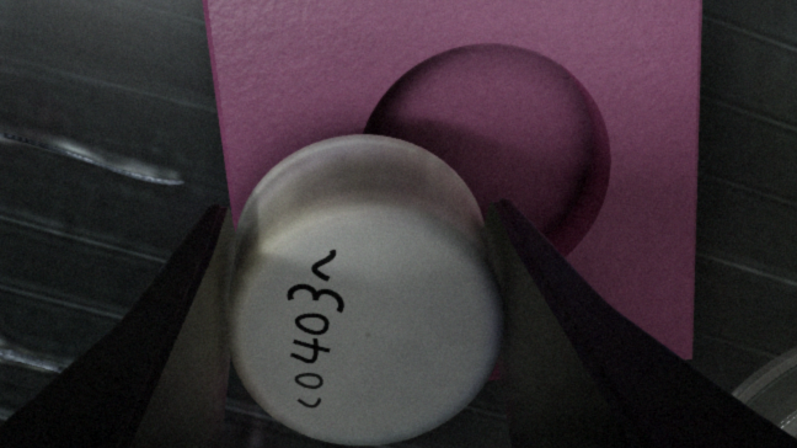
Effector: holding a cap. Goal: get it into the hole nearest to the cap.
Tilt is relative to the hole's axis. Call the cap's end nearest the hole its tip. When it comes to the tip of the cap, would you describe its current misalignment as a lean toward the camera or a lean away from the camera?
Toward
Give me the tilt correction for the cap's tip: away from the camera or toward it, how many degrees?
Away from the camera, 4°
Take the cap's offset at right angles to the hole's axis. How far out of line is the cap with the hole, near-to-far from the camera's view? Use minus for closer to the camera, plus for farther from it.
+4.8 mm
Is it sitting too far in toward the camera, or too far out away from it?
Too far out away from it
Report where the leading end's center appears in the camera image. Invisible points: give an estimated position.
[361, 252]
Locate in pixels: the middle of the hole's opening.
[484, 171]
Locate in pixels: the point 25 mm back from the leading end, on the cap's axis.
[367, 332]
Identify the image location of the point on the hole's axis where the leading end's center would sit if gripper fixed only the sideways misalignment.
[491, 184]
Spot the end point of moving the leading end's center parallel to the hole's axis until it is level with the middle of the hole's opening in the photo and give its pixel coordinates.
[360, 237]
